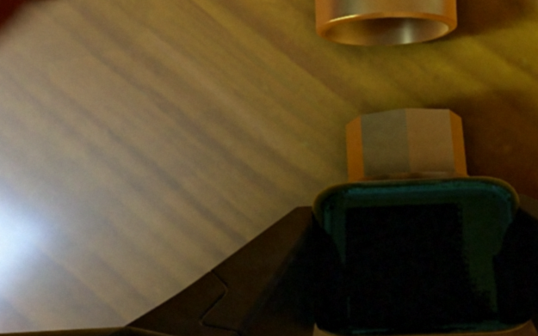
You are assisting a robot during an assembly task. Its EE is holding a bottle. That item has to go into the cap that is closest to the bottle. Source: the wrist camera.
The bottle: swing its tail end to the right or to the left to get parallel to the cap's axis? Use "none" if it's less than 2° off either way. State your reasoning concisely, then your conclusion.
Leading end at (403, 120)
30 mm back along its center line: (412, 259)
If it were straight, that would be at (408, 256)
The difference has a component of 3.5 px to the right
At about 4.71 px/mm, that's 3.5 / 4.71 = 0.7 mm
Its tail end leans asin(0.7 / 30) = 1° that way, so its leading end points to the left
Answer: none
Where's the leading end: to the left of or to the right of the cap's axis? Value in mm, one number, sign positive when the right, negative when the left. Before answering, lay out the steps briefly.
Leading end at (403, 120), cap at (386, 32)
Gap along the axis ≈ 19.1 mm
Pushed straight in, it lands at (399, 35)
Its miss has a component of 13.6 px to the right
Scale that way ≈ 4.54 px/mm
Offset = 13.6 / 4.54 = 3.0 mm
Answer: +3.0
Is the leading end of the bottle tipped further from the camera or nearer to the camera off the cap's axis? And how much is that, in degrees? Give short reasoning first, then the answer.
If it were straight, the bottle would be seen about 87° from end-on
It's seen about 76° from end-on
Its tail end leans 87 - 76 = 11° nearer to the camera, so its leading end points further from the camera
Answer: 11° further
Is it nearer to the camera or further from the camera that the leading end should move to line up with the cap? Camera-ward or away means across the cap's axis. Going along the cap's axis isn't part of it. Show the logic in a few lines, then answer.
Leading end at (403, 120), cap at (386, 32)
Gap along the axis ≈ 19.1 mm
Pushed straight in, it lands at (399, 35)
Its miss has a component of 2.8 px further from the camera
Scale that way ≈ 0.98 px/mm
Offset = 2.8 / 0.98 = 2.9 mm
Answer: Nearer
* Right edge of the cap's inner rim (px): (448, 29)
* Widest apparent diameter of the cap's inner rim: 123 px
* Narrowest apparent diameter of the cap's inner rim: 27 px
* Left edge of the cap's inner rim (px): (324, 36)
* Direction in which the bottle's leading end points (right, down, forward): [-0.04, -0.97, 0.24]
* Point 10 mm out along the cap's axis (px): (387, 78)
